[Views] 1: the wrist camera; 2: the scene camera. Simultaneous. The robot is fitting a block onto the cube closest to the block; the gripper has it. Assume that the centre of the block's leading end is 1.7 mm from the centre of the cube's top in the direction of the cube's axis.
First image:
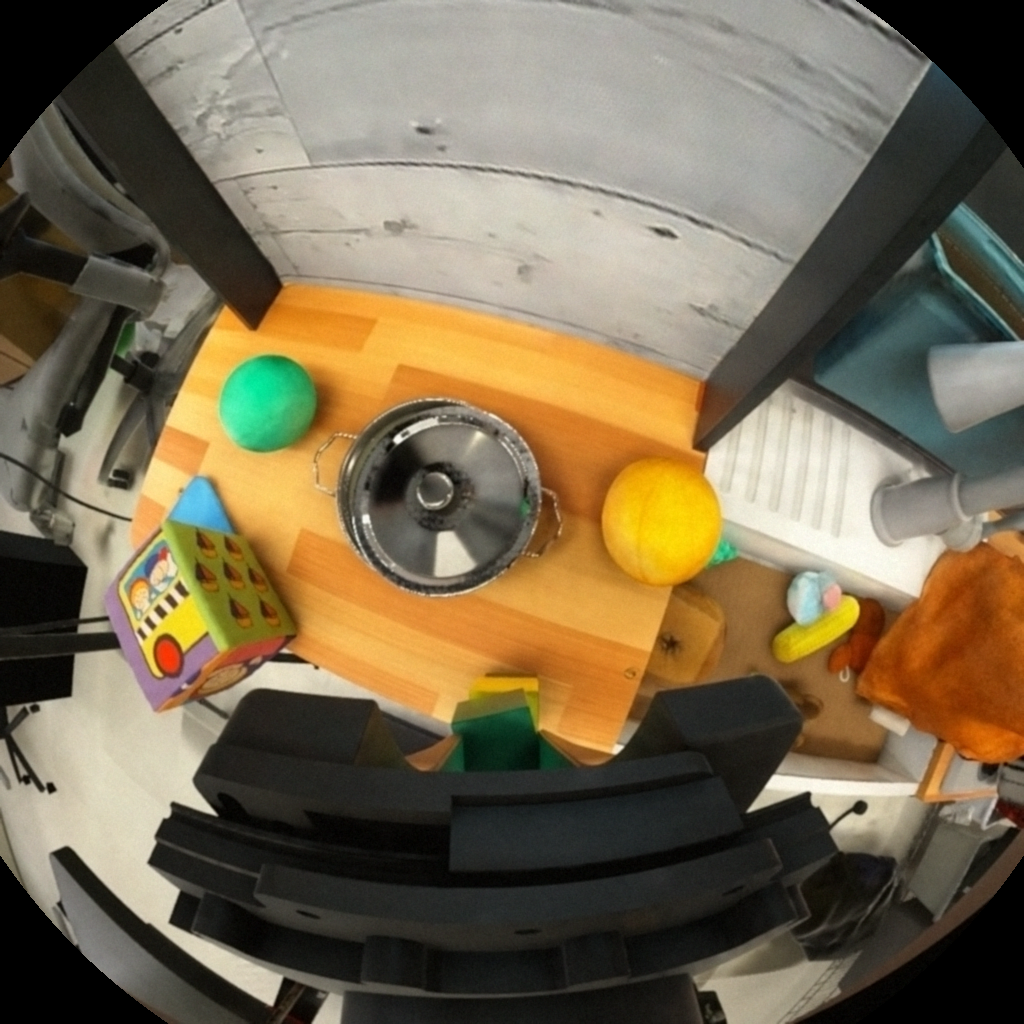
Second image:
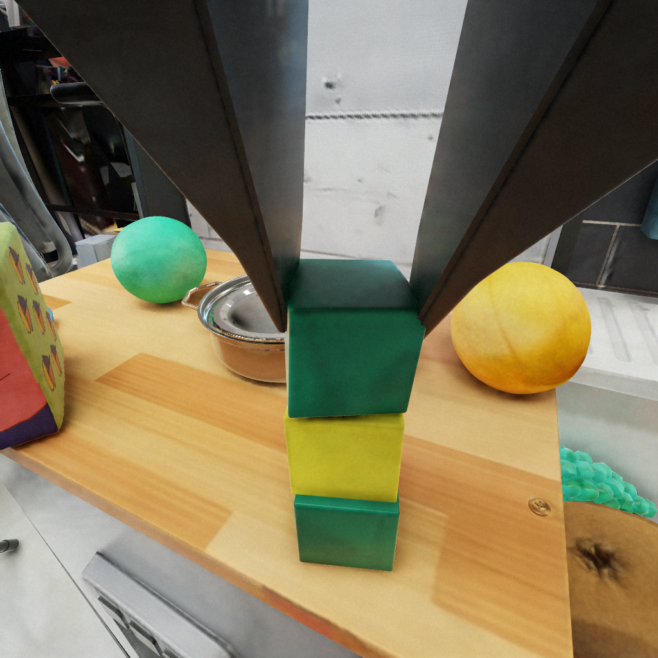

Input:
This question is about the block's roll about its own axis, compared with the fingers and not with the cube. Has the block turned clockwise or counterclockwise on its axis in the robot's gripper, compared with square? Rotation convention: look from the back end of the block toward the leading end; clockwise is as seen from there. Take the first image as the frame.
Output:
Counterclockwise
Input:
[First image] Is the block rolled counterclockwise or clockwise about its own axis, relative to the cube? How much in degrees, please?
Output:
Counterclockwise, 14°
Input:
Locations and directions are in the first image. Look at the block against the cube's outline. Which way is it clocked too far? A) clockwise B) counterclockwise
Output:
B
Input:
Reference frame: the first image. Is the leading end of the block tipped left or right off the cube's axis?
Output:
Left
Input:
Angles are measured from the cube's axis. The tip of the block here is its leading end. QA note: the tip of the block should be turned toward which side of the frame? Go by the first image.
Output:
Right
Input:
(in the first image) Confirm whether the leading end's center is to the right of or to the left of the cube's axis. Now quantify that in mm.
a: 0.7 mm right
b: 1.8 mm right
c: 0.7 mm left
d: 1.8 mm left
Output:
d
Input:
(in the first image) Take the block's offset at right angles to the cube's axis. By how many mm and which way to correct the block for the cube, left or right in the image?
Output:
1.8 mm right
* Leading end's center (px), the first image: [498, 725]
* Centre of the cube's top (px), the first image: [503, 723]
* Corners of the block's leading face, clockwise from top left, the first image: [456, 701], [523, 686], [539, 747], [474, 761]
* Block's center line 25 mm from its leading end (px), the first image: [499, 747]
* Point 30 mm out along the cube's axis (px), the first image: [497, 749]
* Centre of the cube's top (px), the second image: [346, 383]
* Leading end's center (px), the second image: [339, 378]
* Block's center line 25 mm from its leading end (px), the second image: [348, 295]
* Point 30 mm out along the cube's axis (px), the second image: [346, 281]
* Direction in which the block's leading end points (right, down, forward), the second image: [-0.06, 0.86, 0.51]
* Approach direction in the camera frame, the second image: [0.02, 0.87, 0.50]
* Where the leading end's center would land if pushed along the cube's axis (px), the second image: [339, 383]
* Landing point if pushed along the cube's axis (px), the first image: [498, 724]
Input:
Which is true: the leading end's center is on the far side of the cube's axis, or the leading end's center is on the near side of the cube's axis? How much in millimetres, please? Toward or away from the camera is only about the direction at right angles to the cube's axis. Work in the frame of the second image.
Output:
Near side, 0.1 mm
